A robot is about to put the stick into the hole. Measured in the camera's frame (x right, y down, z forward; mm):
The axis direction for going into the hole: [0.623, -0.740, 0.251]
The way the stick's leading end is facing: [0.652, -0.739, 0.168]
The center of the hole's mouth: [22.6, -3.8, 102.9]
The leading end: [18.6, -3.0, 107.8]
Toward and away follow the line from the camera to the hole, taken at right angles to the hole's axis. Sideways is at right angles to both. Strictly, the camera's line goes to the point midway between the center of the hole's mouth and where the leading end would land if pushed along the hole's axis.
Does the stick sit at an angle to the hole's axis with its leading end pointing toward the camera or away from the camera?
toward
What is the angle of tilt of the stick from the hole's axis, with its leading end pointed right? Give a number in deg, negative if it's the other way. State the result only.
2
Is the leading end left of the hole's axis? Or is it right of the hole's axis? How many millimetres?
3 mm left
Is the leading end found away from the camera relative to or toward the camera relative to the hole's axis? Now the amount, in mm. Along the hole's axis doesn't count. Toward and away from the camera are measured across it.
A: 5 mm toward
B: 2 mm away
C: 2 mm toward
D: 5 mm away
D
